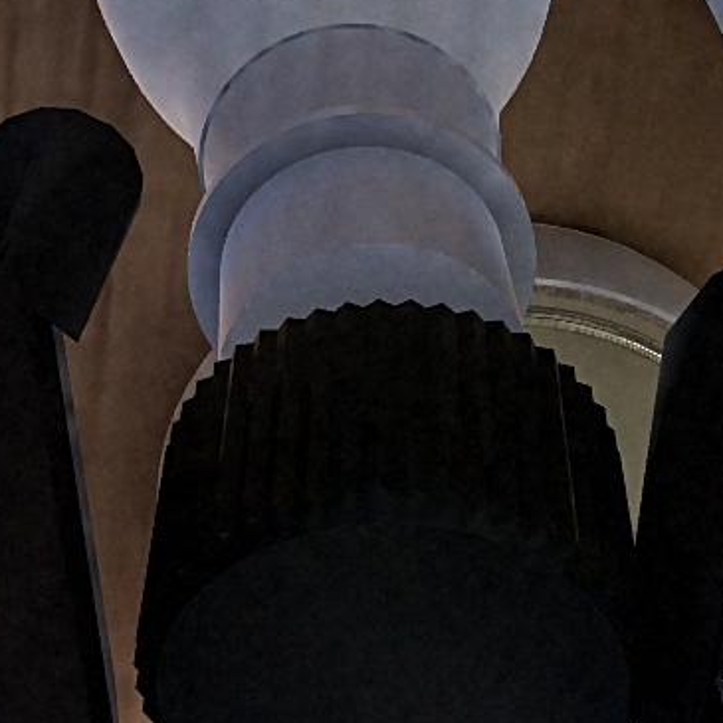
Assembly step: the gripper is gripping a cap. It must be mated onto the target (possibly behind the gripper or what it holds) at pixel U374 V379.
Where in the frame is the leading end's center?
(391, 483)

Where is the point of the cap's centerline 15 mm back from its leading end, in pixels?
(391, 644)

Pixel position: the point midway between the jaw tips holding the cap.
(392, 357)

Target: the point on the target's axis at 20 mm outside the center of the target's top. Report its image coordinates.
(391, 529)

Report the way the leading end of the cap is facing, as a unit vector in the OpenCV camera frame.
[0.03, -0.56, 0.83]

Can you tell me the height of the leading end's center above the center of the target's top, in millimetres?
25.2 mm

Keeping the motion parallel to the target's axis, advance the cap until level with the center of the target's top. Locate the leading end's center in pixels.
(369, 297)

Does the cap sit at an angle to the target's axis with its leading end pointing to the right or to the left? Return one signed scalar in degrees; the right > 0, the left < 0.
4

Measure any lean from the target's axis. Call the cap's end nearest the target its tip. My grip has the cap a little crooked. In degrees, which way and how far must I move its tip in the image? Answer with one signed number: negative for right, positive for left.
4°

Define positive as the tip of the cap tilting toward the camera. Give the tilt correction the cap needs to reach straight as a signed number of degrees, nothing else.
-4

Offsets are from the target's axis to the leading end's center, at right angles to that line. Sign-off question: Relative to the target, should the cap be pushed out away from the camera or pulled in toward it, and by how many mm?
Out away from the camera, 8.0 mm
